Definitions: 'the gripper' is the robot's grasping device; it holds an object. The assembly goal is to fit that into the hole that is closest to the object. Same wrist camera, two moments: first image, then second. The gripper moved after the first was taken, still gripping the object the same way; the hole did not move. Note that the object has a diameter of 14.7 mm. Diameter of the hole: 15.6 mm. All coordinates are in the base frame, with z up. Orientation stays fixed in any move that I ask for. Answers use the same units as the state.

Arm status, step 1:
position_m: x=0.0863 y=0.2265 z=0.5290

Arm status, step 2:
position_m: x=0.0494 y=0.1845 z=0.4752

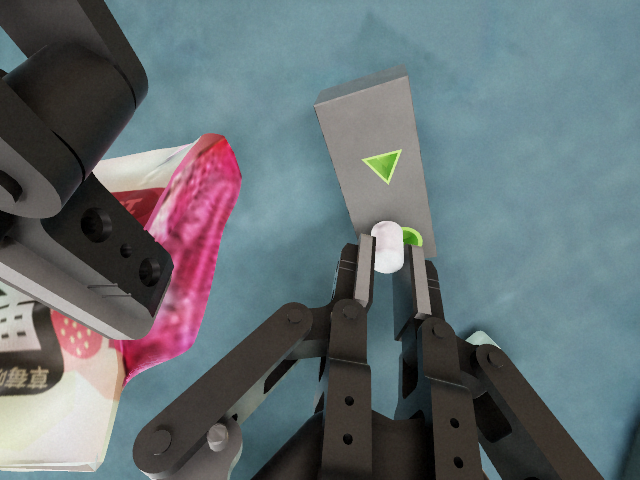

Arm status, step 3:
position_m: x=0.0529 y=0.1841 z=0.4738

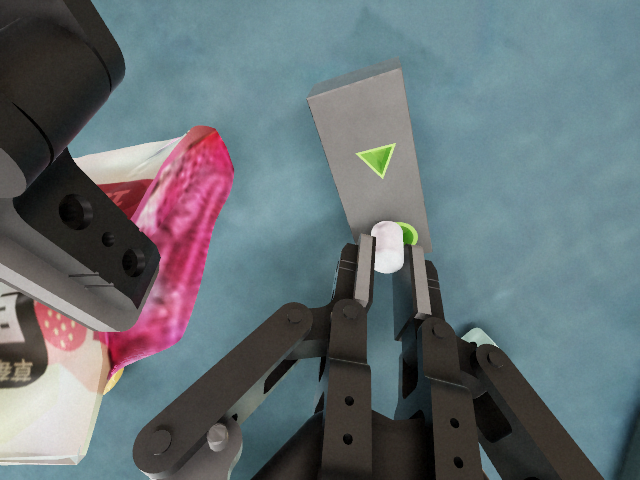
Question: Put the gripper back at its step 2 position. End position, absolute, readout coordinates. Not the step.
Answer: x=0.0494 y=0.1845 z=0.4752
